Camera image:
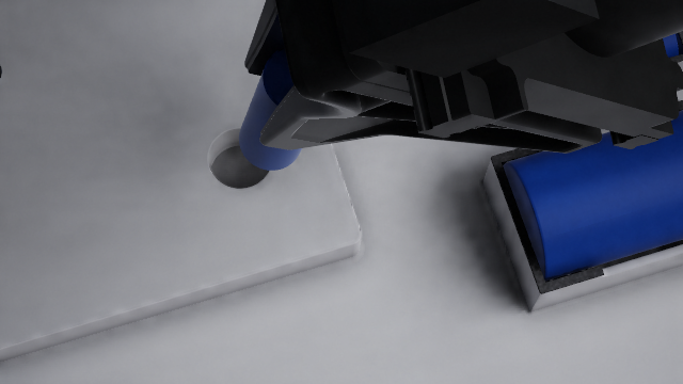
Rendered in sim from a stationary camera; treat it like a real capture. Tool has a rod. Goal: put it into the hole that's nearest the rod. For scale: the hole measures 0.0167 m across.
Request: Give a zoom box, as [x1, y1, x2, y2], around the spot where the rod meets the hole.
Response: [200, 70, 390, 260]
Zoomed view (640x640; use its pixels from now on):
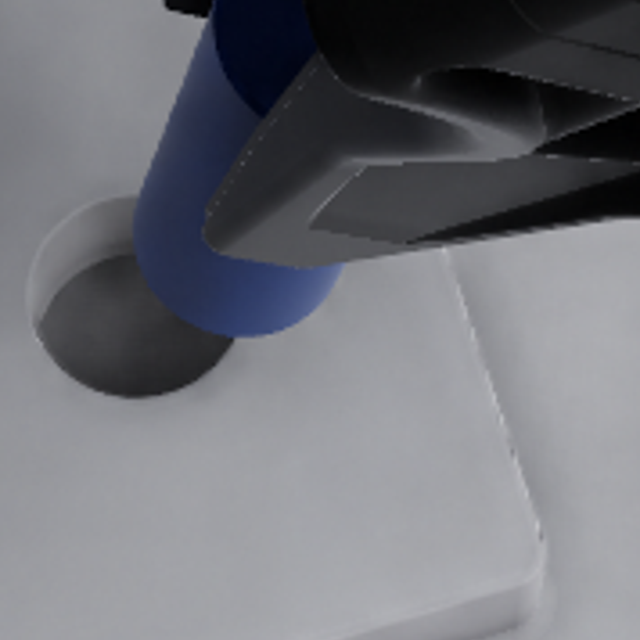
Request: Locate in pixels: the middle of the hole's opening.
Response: [136, 295]
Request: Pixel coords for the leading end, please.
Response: [238, 235]
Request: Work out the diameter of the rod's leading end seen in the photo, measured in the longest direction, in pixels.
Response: 216
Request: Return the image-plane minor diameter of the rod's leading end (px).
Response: 203
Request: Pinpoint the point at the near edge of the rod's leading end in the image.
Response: [241, 339]
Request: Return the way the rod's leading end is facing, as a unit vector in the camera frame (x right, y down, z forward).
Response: [-0.17, 0.25, 0.95]
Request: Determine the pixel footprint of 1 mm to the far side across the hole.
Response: 12.0
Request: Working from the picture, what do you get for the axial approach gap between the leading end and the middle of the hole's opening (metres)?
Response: 0.025
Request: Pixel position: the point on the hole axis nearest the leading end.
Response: [130, 186]
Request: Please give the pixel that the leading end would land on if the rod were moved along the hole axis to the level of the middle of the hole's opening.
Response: [239, 342]
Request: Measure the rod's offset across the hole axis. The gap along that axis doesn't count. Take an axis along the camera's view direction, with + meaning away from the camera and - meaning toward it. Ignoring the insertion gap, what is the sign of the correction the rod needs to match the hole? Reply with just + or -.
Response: +
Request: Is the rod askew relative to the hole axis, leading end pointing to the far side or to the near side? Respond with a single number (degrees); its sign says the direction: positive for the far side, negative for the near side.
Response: +3.6
